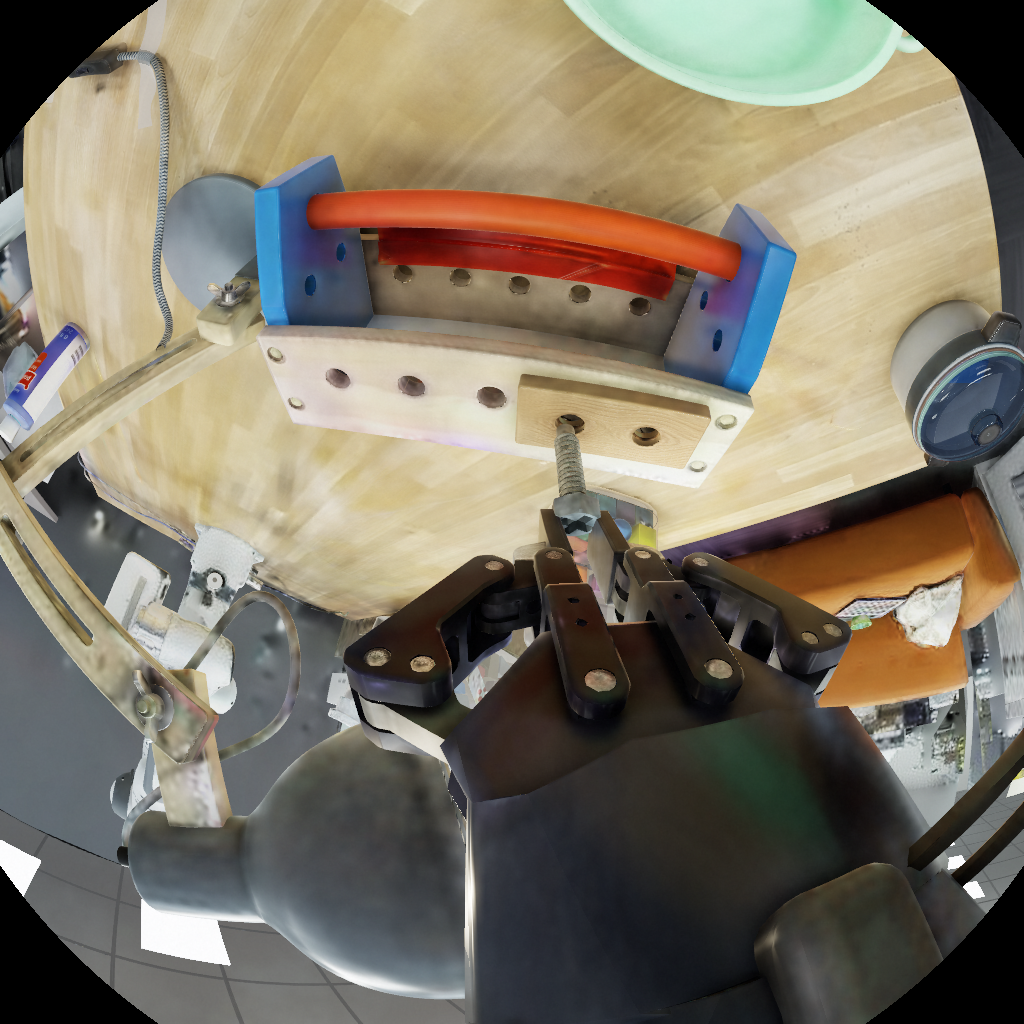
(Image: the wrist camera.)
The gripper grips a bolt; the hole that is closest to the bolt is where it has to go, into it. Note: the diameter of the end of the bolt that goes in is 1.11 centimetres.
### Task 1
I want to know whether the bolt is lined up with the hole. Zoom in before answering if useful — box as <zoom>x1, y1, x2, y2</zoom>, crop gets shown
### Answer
<zoom>500, 410, 620, 530</zoom>
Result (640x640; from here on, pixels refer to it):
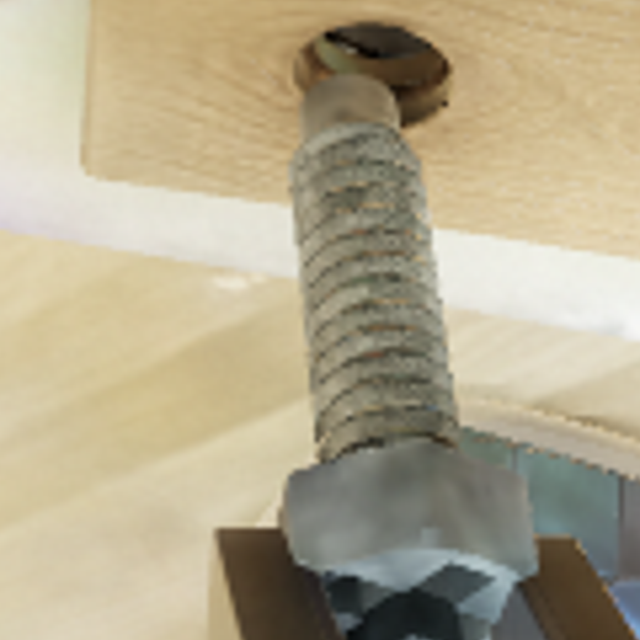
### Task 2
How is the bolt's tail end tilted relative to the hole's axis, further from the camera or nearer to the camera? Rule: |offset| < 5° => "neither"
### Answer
neither
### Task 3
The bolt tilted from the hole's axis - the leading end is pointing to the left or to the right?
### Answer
left
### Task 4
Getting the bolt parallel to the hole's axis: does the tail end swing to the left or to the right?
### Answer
left
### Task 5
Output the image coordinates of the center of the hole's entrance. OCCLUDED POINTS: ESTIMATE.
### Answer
(373, 79)
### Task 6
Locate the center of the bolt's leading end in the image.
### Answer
(346, 102)
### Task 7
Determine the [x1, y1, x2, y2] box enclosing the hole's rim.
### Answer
[296, 25, 451, 131]
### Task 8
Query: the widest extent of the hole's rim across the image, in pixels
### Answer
155
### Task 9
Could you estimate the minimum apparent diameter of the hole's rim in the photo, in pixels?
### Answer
105
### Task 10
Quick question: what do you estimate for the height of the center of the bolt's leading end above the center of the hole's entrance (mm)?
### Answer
2
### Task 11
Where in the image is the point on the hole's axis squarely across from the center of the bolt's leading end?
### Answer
(371, 100)
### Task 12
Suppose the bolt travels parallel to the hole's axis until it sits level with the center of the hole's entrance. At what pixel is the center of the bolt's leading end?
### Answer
(348, 82)
